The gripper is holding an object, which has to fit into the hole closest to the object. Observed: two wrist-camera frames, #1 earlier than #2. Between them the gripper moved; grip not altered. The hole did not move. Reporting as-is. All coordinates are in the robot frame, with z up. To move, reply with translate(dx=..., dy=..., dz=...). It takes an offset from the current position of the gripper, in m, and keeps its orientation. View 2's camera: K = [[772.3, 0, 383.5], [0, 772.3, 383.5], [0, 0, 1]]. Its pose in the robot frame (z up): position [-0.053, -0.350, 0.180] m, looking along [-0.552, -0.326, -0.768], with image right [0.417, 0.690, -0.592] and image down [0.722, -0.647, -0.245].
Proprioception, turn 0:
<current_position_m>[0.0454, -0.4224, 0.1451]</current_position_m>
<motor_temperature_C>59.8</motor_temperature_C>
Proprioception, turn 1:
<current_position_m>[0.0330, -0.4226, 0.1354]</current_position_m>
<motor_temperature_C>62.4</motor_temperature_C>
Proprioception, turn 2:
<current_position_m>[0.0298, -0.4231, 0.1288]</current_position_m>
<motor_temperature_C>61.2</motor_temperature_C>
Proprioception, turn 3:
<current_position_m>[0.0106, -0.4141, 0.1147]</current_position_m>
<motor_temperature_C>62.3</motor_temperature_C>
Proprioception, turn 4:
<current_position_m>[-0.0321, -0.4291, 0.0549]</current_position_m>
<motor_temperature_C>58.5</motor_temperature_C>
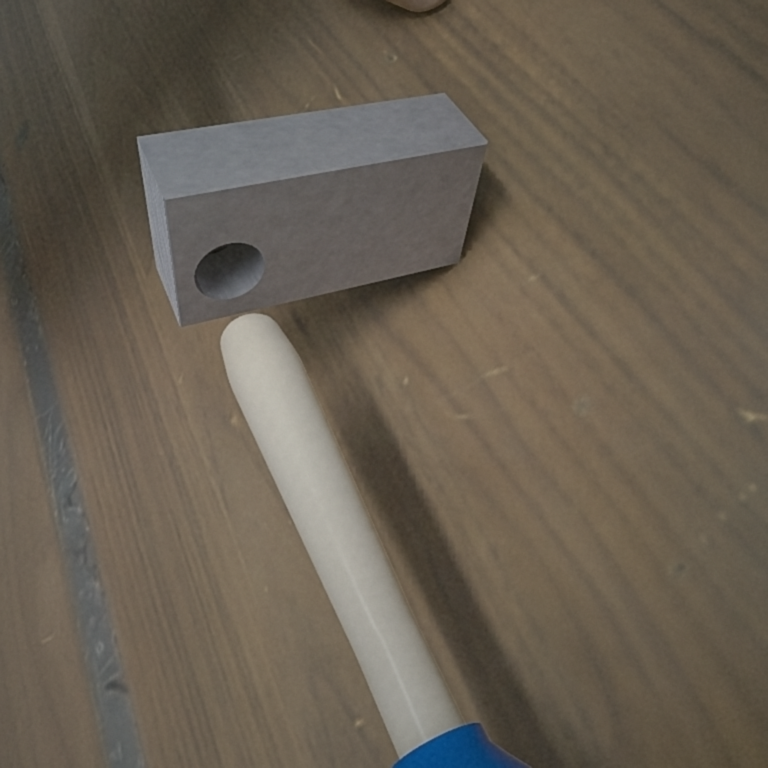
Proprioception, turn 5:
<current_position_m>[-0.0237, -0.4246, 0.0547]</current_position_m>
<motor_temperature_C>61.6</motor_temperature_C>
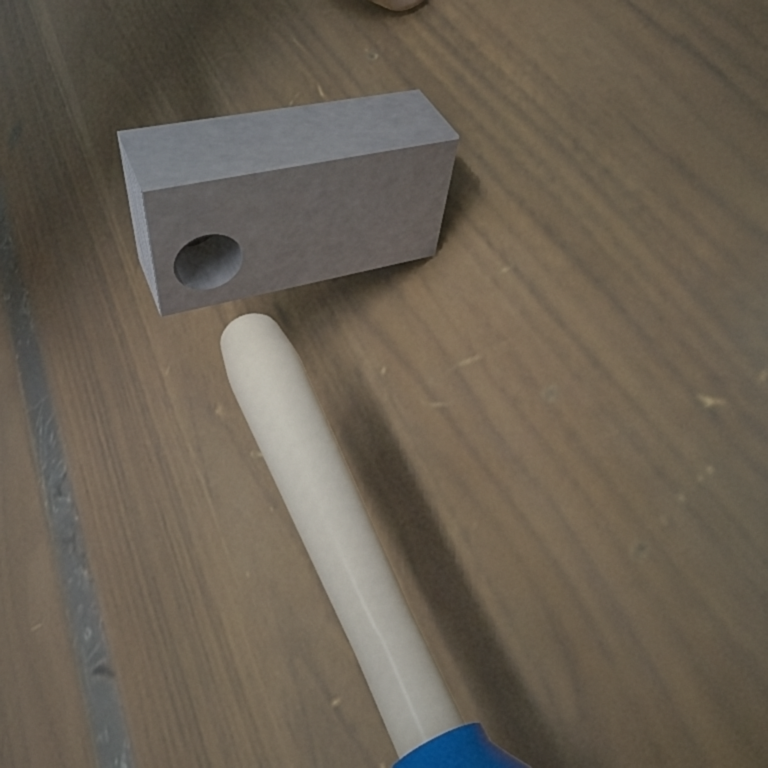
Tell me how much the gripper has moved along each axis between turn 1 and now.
[-0.0567, -0.0020, -0.0807]

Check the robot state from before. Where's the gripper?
[-0.0237, -0.4246, 0.0547]

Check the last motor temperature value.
61.6 C
